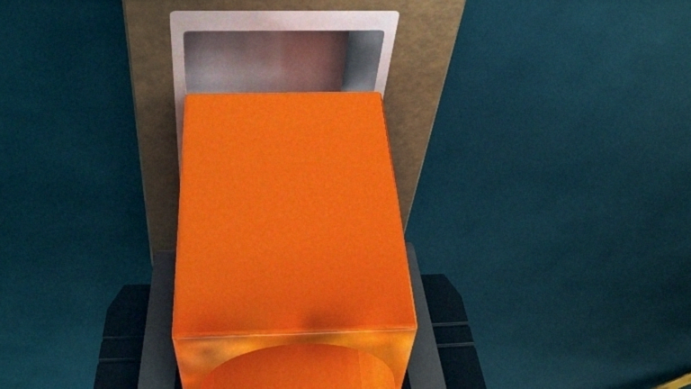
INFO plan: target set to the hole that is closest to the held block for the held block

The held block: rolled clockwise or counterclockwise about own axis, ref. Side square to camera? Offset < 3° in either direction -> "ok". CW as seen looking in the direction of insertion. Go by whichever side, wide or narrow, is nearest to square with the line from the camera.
ok
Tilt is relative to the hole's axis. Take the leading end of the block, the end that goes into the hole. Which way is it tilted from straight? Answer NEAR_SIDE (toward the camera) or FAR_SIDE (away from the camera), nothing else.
NEAR_SIDE
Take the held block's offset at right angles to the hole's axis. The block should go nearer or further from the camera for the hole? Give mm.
Nearer, 5.4 mm.
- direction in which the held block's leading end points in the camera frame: [-0.08, -0.78, 0.62]
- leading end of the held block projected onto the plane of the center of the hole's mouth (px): (280, 191)
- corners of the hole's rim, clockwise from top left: (182, 31), (385, 30), (341, 270), (194, 278)
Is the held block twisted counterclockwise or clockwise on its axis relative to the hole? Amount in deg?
counterclockwise, 3°
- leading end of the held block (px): (283, 214)
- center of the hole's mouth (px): (276, 171)
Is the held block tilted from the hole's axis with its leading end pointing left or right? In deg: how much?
right, 4°
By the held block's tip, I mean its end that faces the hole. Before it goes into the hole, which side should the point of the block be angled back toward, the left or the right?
It should be angled back toward the left.
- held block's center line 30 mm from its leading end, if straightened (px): (302, 362)
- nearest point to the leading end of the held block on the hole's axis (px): (279, 195)
